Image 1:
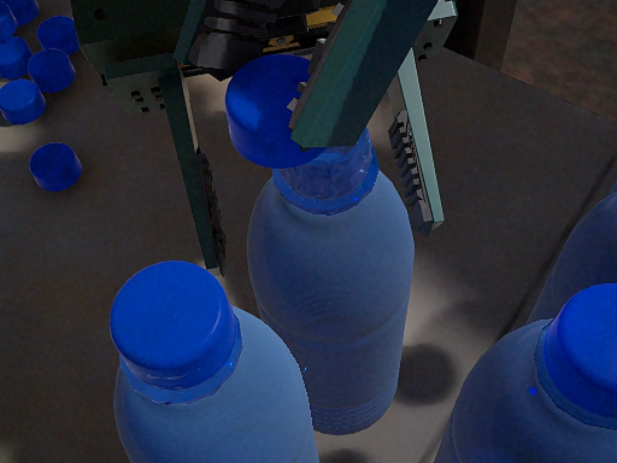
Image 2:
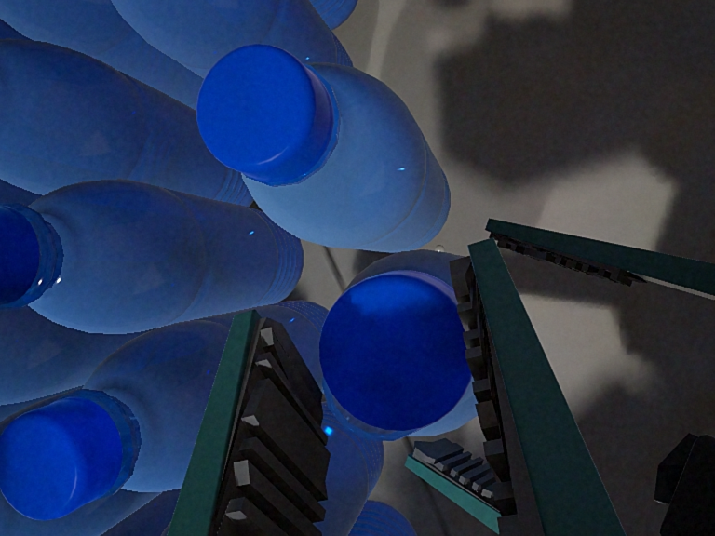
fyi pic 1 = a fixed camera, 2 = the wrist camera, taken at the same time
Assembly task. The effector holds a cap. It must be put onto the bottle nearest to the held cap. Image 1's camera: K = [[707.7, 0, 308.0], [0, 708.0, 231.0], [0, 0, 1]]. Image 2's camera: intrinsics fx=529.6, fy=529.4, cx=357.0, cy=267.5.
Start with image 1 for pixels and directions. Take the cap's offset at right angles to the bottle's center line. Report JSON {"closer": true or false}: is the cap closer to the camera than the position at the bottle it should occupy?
{"closer": false}
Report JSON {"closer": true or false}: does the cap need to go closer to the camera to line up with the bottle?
{"closer": true}
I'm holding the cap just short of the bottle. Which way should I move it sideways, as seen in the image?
Right.
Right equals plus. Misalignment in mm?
-10.6 mm
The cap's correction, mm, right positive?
10.6 mm
